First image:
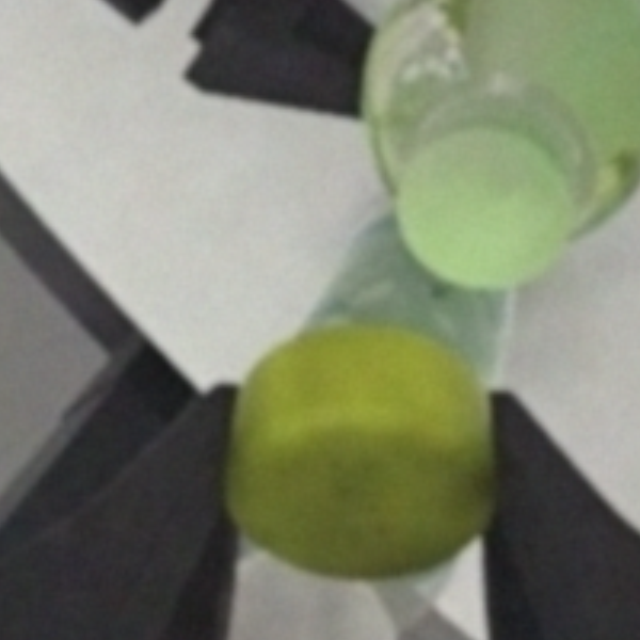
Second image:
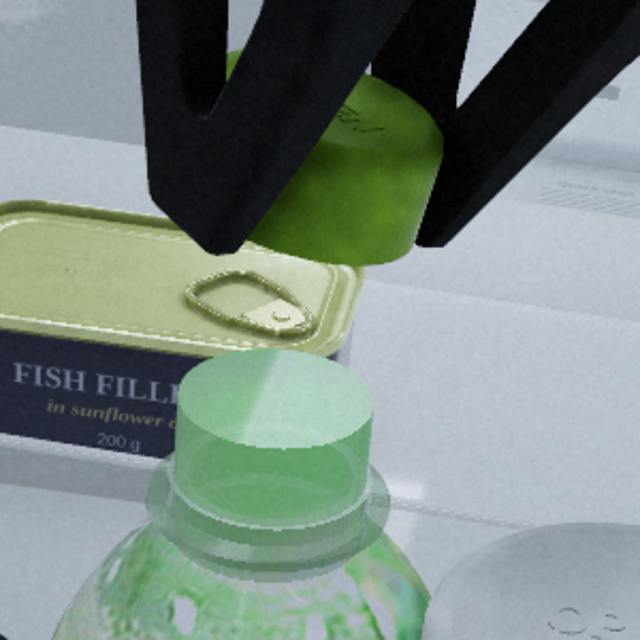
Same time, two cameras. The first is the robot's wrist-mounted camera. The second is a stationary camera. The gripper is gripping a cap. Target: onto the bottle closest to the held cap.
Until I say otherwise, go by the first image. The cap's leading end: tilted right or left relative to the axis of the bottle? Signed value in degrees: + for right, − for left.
-12
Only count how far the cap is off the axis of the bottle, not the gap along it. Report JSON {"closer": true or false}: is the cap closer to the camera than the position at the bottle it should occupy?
{"closer": false}
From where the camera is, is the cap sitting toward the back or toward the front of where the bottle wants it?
back
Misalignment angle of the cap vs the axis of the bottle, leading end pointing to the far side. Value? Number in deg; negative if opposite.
-3
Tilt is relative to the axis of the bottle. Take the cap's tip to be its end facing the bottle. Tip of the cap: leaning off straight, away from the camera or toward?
Toward
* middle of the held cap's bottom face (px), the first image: (363, 422)
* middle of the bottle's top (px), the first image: (483, 212)
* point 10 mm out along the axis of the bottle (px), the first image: (475, 243)
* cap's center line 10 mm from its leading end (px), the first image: (360, 484)
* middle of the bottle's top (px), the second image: (276, 396)
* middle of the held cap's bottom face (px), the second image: (293, 202)
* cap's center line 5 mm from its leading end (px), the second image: (306, 165)
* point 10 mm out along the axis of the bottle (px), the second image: (281, 329)
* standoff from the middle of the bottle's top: 35.8 mm
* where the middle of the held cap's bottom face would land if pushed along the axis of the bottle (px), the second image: (273, 458)
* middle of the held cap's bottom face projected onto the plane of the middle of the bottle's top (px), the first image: (417, 280)
